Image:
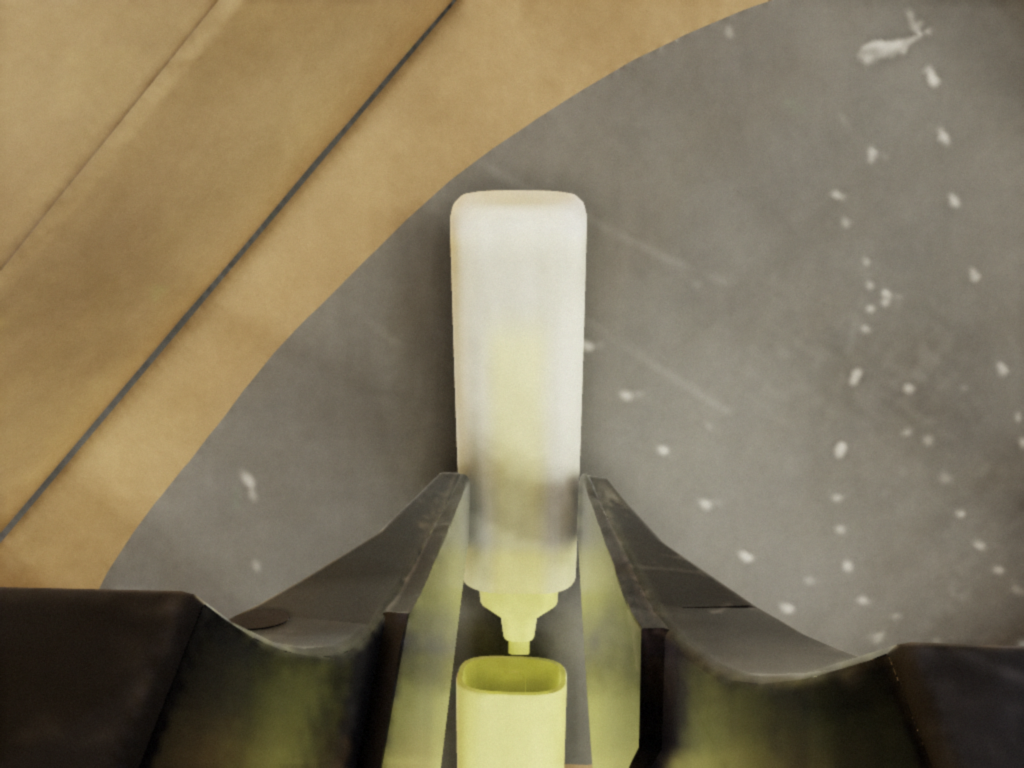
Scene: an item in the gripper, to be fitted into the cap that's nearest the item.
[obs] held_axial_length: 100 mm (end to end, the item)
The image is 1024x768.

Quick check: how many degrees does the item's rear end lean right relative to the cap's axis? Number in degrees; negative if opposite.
-1
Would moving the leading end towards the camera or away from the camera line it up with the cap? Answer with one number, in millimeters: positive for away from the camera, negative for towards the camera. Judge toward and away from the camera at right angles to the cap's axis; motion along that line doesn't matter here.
-4.2
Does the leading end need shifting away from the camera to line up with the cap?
no
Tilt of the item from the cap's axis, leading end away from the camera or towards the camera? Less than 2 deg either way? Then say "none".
away
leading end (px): (519, 652)
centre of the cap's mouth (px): (511, 674)
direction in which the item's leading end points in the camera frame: [0.00, 0.91, 0.42]
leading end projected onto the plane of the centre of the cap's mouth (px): (518, 664)
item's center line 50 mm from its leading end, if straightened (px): (521, 431)
